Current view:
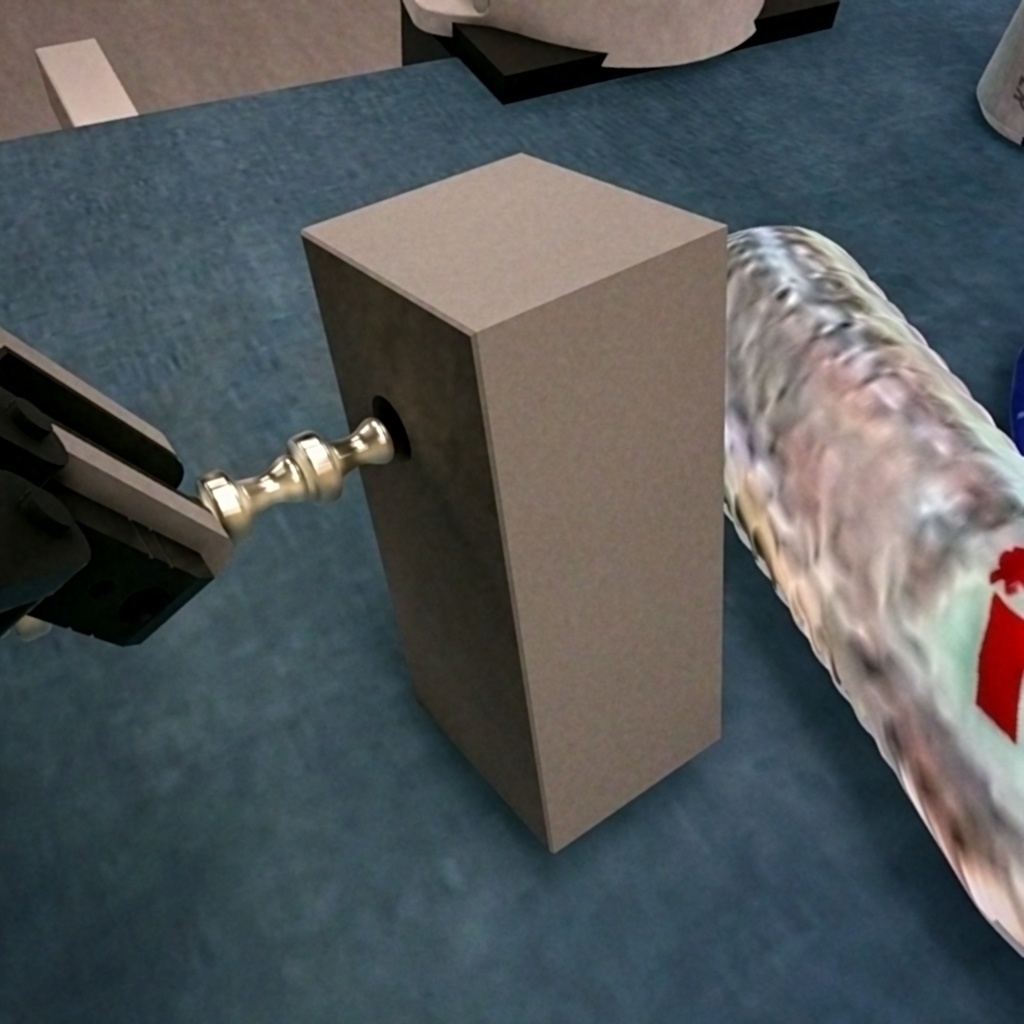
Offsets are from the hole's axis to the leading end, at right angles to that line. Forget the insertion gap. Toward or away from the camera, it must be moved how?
Away from the camera
